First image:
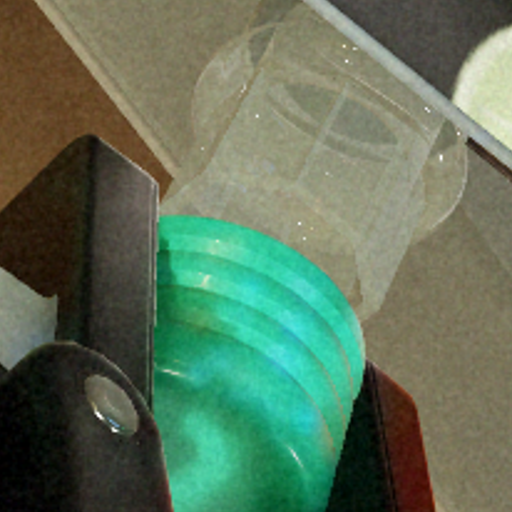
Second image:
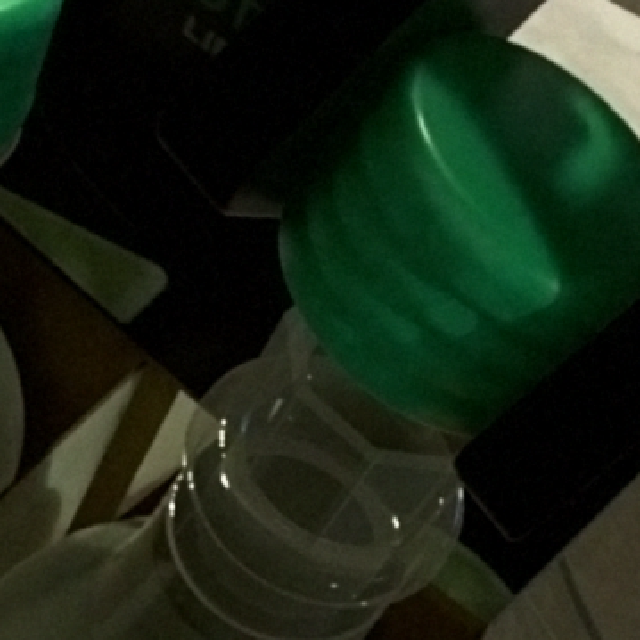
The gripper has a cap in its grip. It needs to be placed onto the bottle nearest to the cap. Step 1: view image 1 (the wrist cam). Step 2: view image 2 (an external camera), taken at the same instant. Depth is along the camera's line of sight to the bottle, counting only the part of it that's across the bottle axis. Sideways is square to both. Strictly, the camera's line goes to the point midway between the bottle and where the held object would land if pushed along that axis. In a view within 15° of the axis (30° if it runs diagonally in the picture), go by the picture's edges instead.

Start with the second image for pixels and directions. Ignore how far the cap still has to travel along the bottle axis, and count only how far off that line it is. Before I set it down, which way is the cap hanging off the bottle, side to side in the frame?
Left

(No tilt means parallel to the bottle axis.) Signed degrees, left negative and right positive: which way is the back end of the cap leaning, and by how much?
+7°

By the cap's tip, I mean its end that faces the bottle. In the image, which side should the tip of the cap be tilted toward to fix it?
Right

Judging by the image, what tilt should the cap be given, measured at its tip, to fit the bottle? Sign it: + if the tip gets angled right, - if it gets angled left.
7°

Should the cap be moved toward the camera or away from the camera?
away from the camera

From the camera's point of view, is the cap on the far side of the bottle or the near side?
The near side

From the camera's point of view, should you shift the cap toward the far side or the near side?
The far side
